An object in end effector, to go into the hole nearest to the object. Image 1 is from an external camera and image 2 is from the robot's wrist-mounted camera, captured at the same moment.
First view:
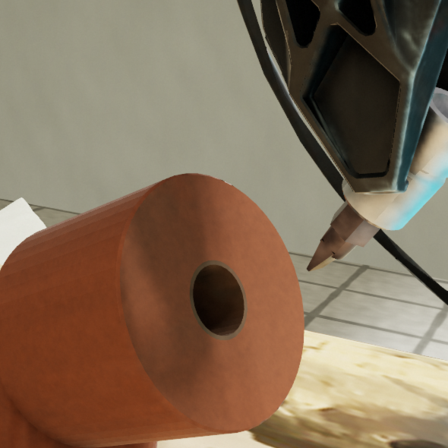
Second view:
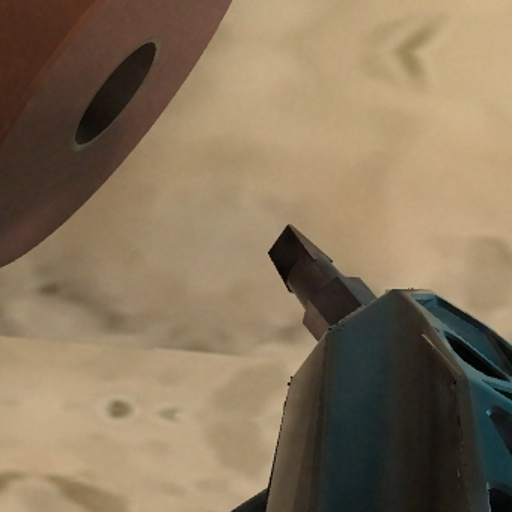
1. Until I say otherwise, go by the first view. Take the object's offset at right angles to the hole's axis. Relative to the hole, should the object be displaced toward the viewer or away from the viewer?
Away from the viewer
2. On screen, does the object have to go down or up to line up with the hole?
Down
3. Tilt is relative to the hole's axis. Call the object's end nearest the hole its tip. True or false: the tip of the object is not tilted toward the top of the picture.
True
